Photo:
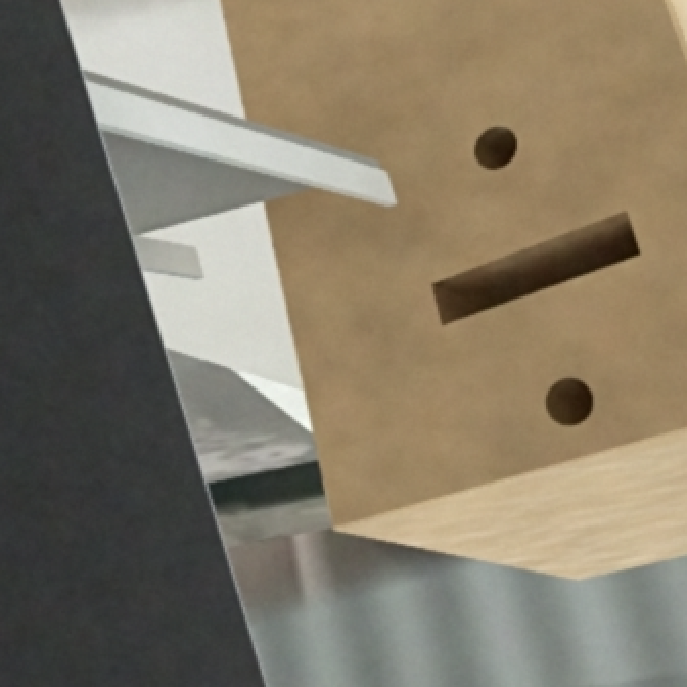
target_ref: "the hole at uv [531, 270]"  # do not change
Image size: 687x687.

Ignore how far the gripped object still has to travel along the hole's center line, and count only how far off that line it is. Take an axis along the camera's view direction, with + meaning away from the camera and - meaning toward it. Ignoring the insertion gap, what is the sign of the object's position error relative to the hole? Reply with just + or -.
+

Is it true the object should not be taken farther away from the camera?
Yes

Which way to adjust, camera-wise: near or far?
Near.

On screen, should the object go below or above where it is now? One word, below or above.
above

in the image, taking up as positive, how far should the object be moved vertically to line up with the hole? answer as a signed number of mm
+4.6 mm

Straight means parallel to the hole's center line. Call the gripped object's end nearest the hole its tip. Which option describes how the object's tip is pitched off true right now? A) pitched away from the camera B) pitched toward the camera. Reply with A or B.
A

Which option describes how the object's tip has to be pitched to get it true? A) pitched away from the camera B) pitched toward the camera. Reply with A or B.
B

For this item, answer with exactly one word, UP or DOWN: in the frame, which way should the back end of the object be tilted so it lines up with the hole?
UP
